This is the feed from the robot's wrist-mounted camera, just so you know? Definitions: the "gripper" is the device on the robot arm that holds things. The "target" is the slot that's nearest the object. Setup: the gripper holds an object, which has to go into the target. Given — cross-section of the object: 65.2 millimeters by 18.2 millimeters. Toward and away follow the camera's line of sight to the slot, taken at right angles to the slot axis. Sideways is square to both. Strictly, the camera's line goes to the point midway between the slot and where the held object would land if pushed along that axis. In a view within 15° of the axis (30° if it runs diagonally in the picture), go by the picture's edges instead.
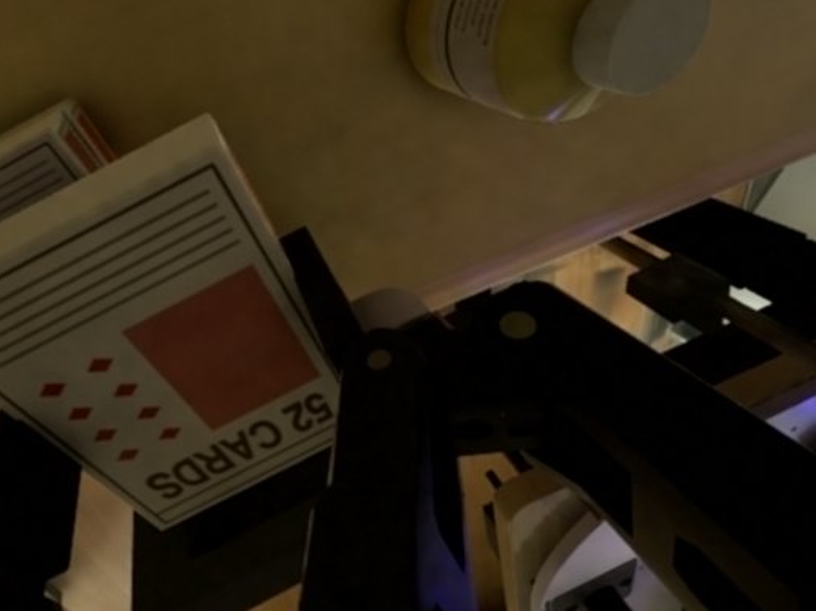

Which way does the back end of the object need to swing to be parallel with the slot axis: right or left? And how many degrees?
left, 0.1°

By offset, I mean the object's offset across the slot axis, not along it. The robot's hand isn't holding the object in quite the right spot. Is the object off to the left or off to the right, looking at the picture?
It's off to the right.

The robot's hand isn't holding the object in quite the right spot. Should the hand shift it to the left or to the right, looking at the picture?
It should shift it to the left.

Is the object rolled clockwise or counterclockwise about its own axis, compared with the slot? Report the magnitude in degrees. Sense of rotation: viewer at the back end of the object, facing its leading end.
clockwise, 1.0°

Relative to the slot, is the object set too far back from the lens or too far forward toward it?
Too far forward toward the lens, 1.1 mm.

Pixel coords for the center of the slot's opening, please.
(280, 478)

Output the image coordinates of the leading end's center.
(261, 448)

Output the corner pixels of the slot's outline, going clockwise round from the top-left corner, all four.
(183, 498), (363, 402), (390, 454), (187, 562)

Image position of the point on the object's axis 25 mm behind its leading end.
(220, 400)

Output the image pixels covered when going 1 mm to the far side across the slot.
2.9

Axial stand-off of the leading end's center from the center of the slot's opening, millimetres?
17.1 mm

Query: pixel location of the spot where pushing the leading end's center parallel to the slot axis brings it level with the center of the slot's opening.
(285, 476)

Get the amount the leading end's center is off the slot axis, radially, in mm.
1.8 mm
